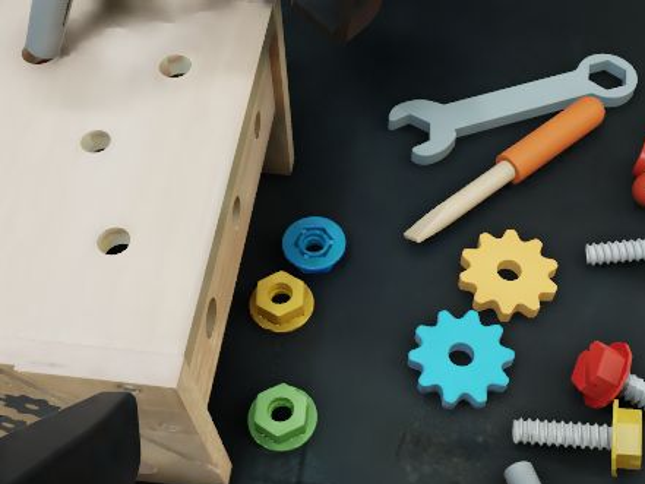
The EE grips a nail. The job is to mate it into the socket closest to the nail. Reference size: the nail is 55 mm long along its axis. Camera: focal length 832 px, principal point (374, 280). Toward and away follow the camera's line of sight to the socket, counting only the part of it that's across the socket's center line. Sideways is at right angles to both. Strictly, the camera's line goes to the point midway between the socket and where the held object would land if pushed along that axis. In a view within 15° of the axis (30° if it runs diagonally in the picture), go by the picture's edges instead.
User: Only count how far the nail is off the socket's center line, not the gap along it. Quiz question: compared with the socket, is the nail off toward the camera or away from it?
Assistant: Toward it
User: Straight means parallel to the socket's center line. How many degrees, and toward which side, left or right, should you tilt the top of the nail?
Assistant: 26 degrees, left
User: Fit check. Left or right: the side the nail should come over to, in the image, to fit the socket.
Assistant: Left
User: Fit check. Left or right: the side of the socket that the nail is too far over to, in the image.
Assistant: Right
